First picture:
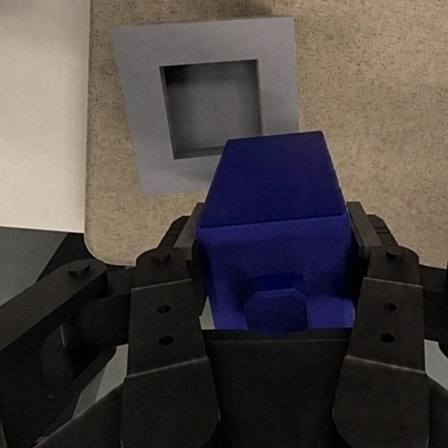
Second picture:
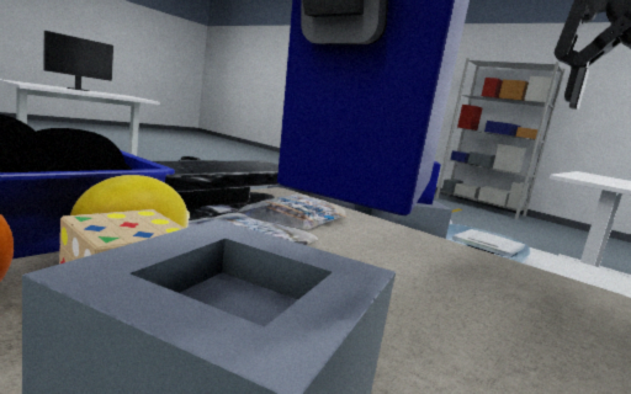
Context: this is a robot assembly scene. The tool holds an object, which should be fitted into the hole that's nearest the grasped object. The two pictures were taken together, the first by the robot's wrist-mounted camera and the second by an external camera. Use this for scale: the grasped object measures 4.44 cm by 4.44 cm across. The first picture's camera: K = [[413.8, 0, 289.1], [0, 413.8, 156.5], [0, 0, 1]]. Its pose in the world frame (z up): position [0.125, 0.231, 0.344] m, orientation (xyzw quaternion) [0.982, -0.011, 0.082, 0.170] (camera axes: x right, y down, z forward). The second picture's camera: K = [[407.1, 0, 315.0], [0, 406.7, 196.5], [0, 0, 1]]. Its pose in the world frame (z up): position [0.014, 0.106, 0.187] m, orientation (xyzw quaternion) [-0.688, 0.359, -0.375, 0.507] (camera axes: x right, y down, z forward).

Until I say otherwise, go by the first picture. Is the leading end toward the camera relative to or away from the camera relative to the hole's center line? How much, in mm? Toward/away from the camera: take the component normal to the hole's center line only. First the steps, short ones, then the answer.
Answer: The first picture: leading end at (279, 178), hole at (214, 110)
The second picture: leading end at (358, 183), hole at (240, 272)
Let g be the gap along the axis, d the offset away from the first picture's camera, and s the offset to the right in the first picture
s ≈ 23.9 mm
In the first picture it looks 31.1 mm out along the axis: 0.23 g + 0.95 d - 0.23 s = 31.1
In the second picture it looks 35.2 mm out along the axis: 0.92 g - 0.17 d + 0.36 s = 35.2
Solving: g = 34.5 mm, d = 30.2 mm
Final answer: 30.2 mm away
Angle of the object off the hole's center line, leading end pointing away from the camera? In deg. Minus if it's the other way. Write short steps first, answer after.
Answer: If it were straight, the object would be seen about 24° from end-on
It's seen about 24° from end-on
Its tail end leans 24 - 24 = 0°
Final answer: 0
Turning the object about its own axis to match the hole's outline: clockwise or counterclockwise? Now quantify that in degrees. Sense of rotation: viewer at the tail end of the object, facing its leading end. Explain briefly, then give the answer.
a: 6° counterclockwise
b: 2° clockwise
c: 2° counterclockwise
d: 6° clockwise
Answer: Across its leading end, its midline runs from (232, 183) to (325, 174)
Matched to the hole, that would run from (232, 181) to (325, 175)
So it's rolled about 2° counterclockwise
Final answer: b
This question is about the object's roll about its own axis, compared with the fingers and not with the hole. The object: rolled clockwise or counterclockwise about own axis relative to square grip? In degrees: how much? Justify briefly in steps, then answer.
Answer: Across its leading end, its midline runs from (232, 183) to (325, 174)
Square in the fingers, that would run from (232, 178) to (325, 178)
So it's rolled about 6° counterclockwise
Final answer: 6° counterclockwise
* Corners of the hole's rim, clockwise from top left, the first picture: (158, 65), (258, 58), (265, 150), (173, 160)
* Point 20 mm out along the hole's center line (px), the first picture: (214, 120)
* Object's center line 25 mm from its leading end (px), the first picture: (279, 203)
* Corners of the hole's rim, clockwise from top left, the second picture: (127, 273), (225, 238), (333, 272), (264, 328)
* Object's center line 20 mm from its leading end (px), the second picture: (367, 128)
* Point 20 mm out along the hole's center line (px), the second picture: (247, 216)
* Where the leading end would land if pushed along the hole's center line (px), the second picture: (342, 272)
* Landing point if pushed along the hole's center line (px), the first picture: (270, 154)
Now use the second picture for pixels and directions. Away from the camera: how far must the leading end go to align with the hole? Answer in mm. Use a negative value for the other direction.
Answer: -13.7
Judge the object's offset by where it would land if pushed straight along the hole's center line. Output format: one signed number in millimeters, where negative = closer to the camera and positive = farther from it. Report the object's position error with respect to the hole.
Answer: 13.7
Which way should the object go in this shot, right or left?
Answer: It should go left.
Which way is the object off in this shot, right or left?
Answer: It's off to the right.
